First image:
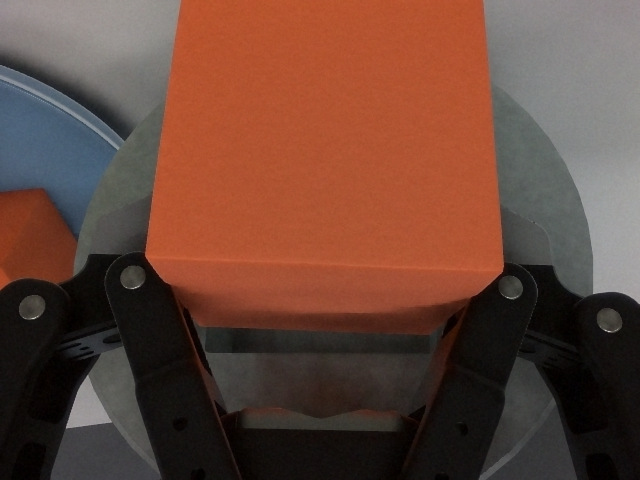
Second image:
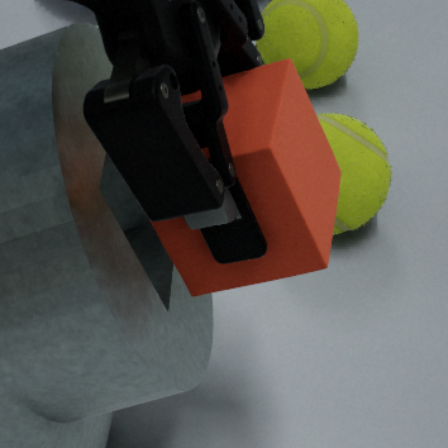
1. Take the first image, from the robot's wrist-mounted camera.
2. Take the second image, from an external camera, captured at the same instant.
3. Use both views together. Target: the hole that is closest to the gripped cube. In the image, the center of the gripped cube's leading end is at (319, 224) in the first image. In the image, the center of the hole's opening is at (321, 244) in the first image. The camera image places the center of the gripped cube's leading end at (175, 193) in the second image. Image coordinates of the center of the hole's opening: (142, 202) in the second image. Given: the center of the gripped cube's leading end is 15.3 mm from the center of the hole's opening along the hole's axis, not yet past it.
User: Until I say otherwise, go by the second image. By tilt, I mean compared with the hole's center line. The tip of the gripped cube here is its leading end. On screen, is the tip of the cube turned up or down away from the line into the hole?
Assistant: up
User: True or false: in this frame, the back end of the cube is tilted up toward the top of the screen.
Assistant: False
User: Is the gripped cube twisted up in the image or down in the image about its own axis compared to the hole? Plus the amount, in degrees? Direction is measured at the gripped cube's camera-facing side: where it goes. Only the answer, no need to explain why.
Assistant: Up, 1°
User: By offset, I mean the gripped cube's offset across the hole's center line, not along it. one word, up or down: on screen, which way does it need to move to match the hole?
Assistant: up
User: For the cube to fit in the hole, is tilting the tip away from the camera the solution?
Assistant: No
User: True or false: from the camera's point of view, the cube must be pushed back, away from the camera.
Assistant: True
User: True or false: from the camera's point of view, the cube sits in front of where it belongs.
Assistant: True
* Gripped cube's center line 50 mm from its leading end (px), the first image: (327, 132)
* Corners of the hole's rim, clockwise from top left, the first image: (223, 152), (427, 144), (437, 353), (204, 352)
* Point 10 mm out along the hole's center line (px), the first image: (317, 231)
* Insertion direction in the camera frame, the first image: [0.11, 0.36, 0.93]
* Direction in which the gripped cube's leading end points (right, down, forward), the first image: [-0.03, 0.35, 0.94]
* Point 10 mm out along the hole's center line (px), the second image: (164, 195)
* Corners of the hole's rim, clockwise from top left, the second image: (117, 96), (178, 213), (168, 312), (98, 188)
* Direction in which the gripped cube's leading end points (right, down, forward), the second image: [-0.91, 0.23, 0.36]
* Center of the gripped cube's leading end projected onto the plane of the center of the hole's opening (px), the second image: (142, 204)
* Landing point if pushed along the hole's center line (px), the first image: (325, 243)
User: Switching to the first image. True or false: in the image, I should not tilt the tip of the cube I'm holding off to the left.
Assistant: True
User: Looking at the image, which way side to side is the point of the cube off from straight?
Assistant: Left
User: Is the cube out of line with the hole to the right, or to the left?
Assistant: right
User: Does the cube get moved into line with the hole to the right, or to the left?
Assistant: left
